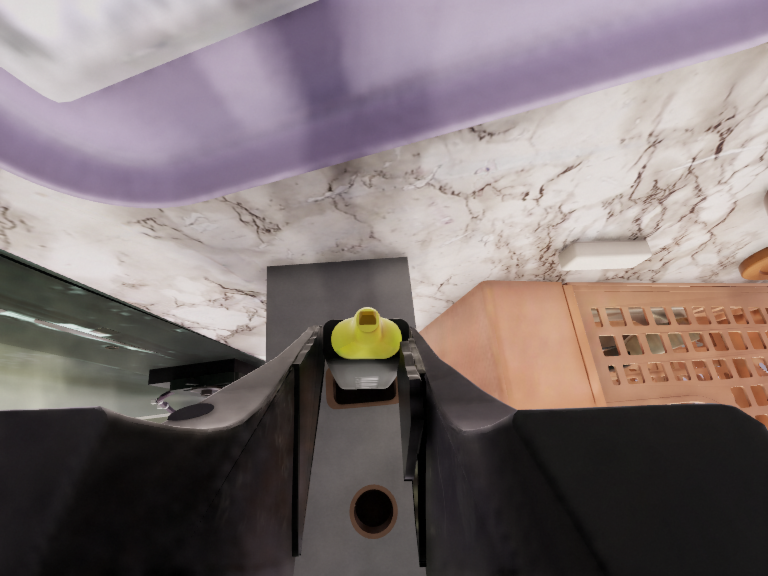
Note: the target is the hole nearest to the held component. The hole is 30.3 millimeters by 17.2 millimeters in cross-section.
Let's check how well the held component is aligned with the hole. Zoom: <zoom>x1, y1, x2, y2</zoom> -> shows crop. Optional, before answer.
<zoom>310, 280, 450, 420</zoom>
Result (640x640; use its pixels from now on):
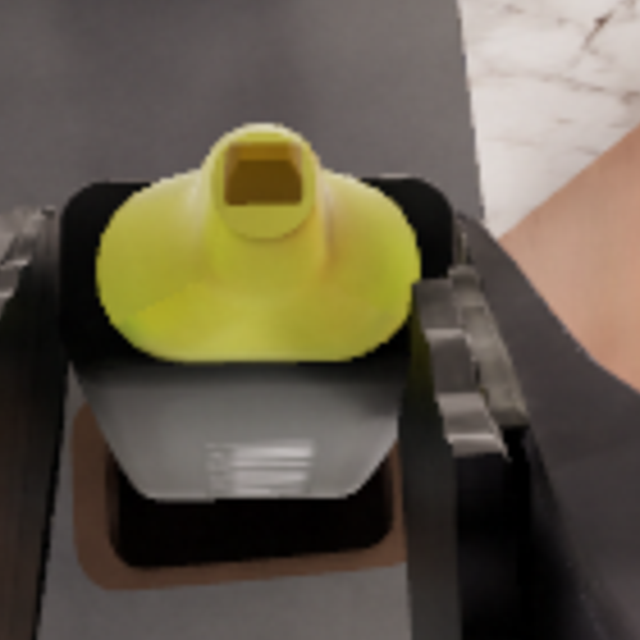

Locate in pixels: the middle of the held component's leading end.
(249, 442)

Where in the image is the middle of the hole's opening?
(248, 476)

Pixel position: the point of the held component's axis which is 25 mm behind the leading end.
(251, 398)

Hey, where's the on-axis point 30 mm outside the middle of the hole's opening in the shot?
(243, 430)

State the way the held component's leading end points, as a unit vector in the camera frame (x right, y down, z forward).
[-0.05, 0.37, 0.93]

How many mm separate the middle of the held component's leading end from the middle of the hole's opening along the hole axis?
Unclear from nearly end-on: roughly 0 to 10 mm. A side view would help.

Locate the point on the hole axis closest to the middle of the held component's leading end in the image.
(248, 474)

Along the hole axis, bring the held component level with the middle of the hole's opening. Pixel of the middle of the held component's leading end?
(249, 444)

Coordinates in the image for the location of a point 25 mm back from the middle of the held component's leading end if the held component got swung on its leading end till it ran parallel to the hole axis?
(245, 399)

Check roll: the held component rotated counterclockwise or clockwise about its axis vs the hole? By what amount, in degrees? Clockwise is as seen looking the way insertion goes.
4° clockwise

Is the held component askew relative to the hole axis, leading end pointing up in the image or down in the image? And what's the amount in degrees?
0°

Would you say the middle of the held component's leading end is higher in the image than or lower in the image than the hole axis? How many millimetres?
3.4 mm higher

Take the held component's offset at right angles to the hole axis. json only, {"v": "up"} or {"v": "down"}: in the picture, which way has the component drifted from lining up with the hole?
{"v": "up"}

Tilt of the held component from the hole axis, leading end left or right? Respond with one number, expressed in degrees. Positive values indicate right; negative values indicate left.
-1
